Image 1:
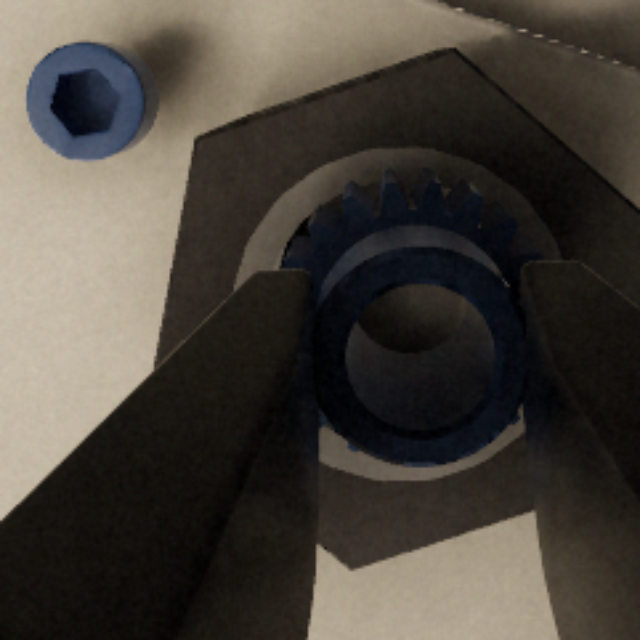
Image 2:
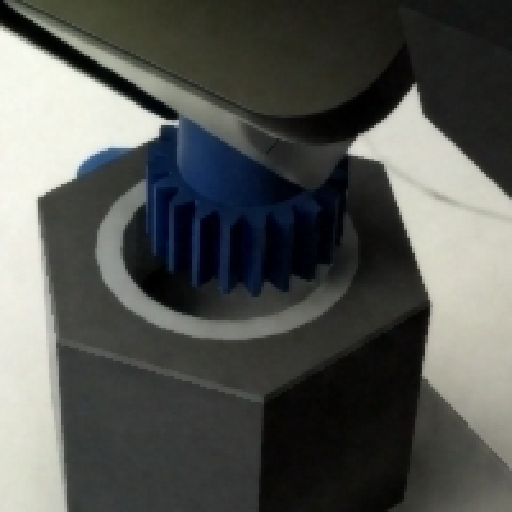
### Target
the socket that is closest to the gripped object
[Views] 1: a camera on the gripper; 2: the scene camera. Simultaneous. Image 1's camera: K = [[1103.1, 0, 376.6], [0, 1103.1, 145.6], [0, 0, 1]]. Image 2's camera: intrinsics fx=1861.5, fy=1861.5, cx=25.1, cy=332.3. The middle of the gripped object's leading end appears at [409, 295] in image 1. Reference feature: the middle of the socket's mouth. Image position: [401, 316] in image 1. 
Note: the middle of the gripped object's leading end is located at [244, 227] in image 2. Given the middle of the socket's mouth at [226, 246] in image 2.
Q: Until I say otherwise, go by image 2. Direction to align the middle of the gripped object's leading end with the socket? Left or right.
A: Left

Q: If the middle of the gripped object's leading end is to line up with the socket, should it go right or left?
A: Left

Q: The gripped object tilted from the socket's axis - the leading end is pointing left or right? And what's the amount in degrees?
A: Left, 1°

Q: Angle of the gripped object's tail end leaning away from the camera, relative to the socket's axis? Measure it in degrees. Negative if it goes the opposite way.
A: 0

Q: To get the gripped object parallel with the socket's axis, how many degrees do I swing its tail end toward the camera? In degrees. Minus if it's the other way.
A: 0

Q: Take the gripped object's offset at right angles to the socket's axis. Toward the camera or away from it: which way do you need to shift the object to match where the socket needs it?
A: Toward
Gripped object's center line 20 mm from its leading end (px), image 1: [420, 357]
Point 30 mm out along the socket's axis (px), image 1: [408, 430]
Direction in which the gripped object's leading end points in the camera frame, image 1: [-0.01, -0.08, 1.00]
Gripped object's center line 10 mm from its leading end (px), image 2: [247, 162]
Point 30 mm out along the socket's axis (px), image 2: [232, 35]
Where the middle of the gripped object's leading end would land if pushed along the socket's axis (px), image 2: [243, 238]
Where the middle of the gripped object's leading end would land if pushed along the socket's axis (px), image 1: [409, 291]

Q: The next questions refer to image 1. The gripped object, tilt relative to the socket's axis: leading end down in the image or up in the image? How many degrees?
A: 0°

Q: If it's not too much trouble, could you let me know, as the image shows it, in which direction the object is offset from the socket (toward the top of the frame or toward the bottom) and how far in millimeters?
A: Toward the top of the frame, 2 mm

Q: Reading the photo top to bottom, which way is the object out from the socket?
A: Toward the top
